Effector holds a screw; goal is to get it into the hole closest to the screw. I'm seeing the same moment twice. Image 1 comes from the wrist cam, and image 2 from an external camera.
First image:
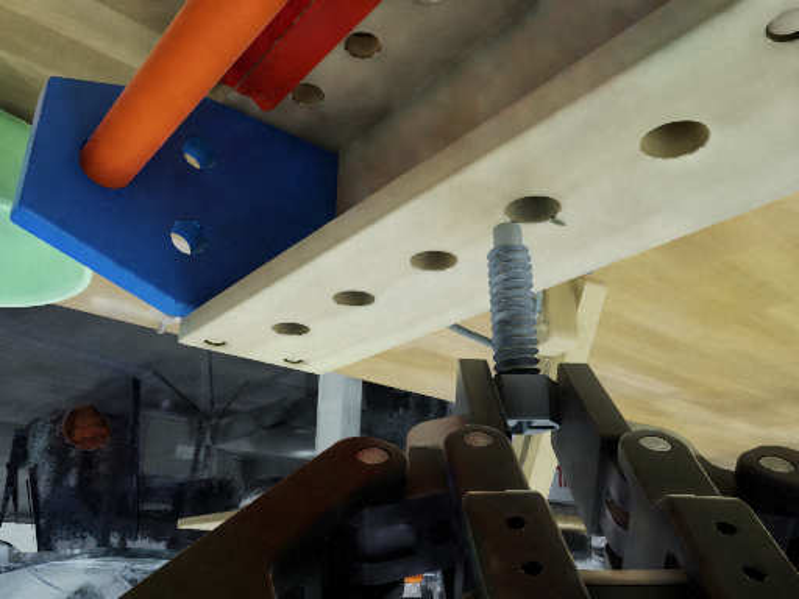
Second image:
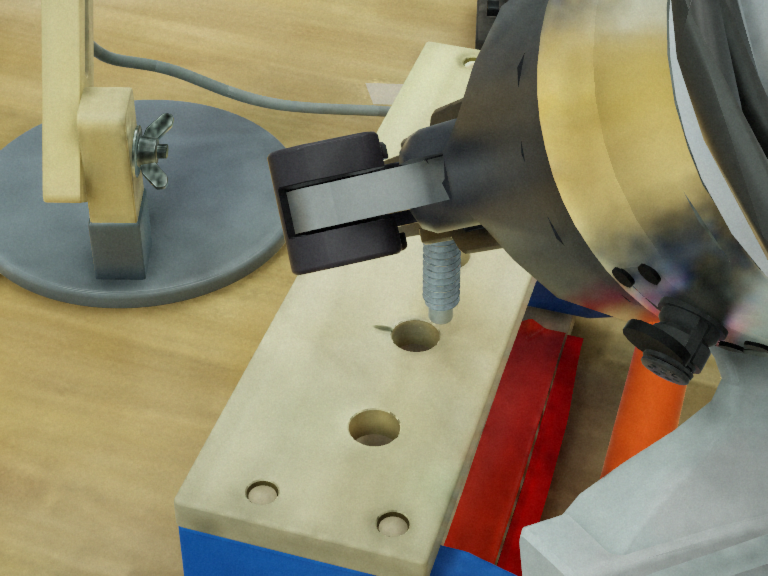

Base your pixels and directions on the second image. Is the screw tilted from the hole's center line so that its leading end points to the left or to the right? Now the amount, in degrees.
Right, 1.2 degrees
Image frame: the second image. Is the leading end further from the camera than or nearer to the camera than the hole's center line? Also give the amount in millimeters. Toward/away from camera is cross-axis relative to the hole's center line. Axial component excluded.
Further, 2 mm
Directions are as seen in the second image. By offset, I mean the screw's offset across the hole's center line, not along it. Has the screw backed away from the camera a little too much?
Yes
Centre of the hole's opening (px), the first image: [532, 210]
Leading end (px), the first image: [506, 227]
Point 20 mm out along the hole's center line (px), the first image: [537, 280]
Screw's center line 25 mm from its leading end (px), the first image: [513, 319]
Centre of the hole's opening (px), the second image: [415, 335]
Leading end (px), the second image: [440, 317]
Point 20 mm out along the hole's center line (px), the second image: [417, 283]
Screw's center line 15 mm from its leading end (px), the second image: [441, 278]
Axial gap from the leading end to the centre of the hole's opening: 6 mm
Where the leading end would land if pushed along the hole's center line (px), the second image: [439, 332]
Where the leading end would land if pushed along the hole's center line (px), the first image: [505, 206]
